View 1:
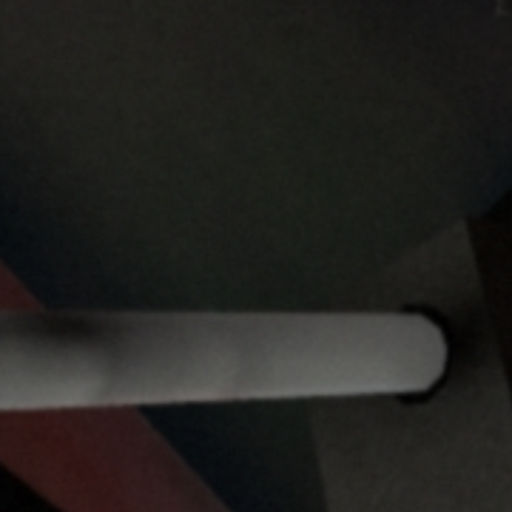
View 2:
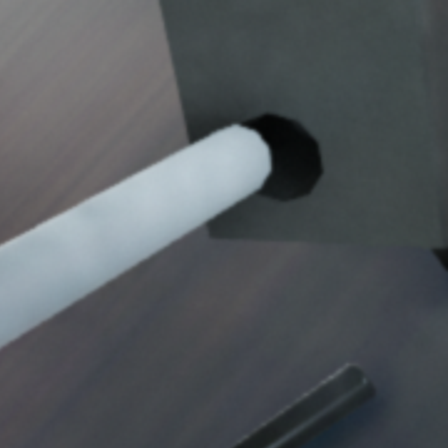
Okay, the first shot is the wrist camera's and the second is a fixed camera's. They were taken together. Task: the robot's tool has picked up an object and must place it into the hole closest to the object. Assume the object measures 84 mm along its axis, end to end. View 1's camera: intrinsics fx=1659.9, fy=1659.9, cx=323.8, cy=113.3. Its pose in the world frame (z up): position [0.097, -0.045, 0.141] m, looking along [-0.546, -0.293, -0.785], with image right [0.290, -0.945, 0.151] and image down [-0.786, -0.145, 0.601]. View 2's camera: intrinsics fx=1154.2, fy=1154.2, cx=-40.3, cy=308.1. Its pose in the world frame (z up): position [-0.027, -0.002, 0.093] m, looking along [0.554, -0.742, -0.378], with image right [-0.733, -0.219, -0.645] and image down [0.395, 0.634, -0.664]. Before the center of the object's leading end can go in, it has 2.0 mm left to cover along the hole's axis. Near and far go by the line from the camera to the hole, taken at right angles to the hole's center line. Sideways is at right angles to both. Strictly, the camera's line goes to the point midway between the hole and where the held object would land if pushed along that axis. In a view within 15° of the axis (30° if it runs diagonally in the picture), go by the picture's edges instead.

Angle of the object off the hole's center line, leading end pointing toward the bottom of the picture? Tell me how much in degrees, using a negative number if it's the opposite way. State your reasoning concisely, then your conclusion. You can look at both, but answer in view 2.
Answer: Leading end at (243, 156)
30 mm back along its center line: (42, 271)
If it were straight, that would be at (69, 320)
The difference has a component of 53.6 px toward the top of the picture
At about 13.02 px/mm, that's 53.6 / 13.02 = 4.1 mm
Its rear end leans asin(4.1 / 30) = 8° that way, so its leading end points toward the bottom of the picture
Answer: 8

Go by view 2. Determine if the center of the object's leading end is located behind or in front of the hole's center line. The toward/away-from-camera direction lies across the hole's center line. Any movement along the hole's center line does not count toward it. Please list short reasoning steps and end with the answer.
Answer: View 2: leading end at (243, 156), hole at (276, 158)
View 1: leading end at (419, 352), hole at (416, 352)
Let g be the gap along the axis, d the offset away from view 2's camera, and s the offset downward in view 2
s ≈ -2.2 mm
In view 2 it looks 1.9 mm out along the axis: 0.58 g + 0.82 d + 0.01 s = 1.9
In view 1 it looks -0.3 mm out along the axis: 0.7 g - 0.28 d + 0.65 s = -0.3
Solving: g = 2.0 mm, d = 0.9 mm
Answer: Behind

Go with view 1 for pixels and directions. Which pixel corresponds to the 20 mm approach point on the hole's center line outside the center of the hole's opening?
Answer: (238, 328)

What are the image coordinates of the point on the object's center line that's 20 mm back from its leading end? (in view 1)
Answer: (255, 355)

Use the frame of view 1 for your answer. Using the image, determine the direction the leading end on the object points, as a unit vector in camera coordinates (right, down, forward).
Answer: [0.67, 0.10, 0.74]

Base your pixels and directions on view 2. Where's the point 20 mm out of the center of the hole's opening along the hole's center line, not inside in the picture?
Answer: (172, 260)

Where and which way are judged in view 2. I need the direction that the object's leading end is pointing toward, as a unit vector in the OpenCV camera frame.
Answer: [0.67, -0.38, 0.64]

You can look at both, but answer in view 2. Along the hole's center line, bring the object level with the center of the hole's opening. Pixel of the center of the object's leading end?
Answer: (252, 147)

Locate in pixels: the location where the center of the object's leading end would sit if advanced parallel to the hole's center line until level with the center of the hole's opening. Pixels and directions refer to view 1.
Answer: (436, 355)
